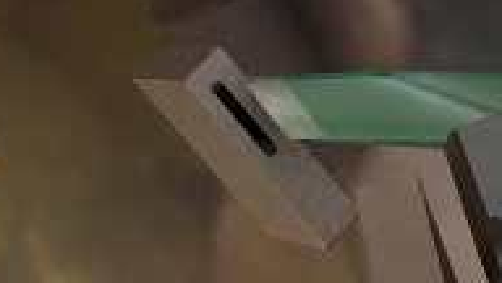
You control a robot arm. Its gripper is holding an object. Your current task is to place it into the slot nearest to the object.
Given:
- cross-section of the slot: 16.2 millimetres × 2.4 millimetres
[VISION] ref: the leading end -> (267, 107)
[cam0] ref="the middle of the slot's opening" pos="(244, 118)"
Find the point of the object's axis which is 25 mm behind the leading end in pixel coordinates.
(328, 109)

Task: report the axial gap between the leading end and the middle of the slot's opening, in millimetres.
3

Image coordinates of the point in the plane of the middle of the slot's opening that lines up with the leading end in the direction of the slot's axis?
(261, 106)

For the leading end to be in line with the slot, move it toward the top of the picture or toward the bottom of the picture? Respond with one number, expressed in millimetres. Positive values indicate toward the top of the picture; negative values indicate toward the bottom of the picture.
-3

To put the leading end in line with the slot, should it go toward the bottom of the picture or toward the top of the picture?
Down

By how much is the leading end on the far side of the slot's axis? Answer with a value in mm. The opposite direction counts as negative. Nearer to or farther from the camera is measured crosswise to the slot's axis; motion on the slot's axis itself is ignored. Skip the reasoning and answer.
+3

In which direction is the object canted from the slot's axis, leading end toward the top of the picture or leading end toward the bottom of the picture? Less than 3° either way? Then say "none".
none

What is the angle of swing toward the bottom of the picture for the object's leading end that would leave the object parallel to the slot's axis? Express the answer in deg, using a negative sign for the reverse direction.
-1

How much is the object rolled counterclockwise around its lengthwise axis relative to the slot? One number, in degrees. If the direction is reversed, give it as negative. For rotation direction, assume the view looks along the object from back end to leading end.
-2

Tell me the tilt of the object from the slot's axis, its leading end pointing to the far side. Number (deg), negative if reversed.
-3

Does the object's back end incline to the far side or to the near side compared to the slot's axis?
Far side
